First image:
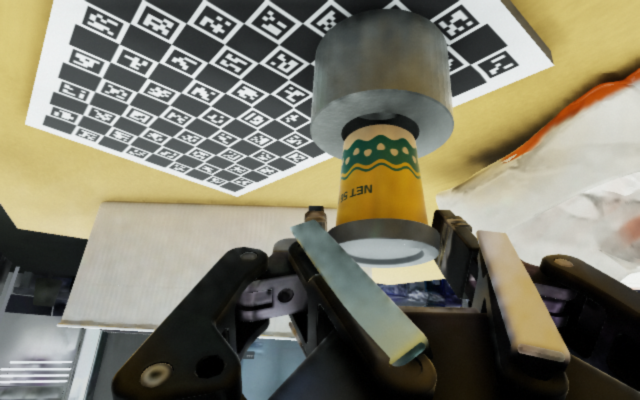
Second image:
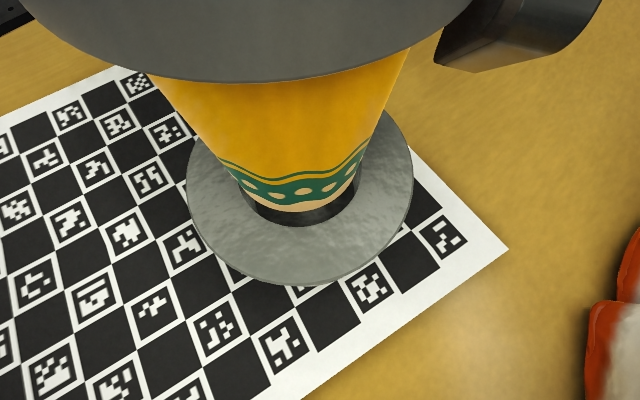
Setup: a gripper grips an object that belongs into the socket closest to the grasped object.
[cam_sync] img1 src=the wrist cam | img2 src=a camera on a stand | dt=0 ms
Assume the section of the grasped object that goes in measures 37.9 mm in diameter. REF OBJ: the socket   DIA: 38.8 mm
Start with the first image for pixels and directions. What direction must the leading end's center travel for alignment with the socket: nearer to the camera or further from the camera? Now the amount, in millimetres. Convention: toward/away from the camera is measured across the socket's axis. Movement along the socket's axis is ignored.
0 mm

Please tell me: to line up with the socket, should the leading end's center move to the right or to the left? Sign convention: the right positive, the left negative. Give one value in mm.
0

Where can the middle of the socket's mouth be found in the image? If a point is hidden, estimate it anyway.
(379, 134)

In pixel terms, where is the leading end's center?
(378, 144)

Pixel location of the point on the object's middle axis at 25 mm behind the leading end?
(380, 189)

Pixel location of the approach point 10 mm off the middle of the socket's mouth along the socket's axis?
(379, 152)

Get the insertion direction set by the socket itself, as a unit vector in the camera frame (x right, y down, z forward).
[0.05, -0.94, 0.35]

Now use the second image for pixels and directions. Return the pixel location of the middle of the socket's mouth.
(299, 165)

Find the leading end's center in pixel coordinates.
(296, 155)

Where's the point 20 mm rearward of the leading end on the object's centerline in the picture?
(289, 105)

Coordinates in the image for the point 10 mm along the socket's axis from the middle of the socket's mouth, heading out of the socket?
(296, 149)

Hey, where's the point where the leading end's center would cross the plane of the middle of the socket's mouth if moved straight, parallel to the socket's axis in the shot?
(298, 164)

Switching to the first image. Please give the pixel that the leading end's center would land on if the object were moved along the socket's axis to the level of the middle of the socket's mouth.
(378, 134)

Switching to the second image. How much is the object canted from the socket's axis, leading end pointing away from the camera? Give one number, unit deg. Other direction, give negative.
-2.8

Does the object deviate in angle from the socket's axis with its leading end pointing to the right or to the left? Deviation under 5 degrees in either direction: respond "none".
none

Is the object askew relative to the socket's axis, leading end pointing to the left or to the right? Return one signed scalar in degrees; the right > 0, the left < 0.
-2.0
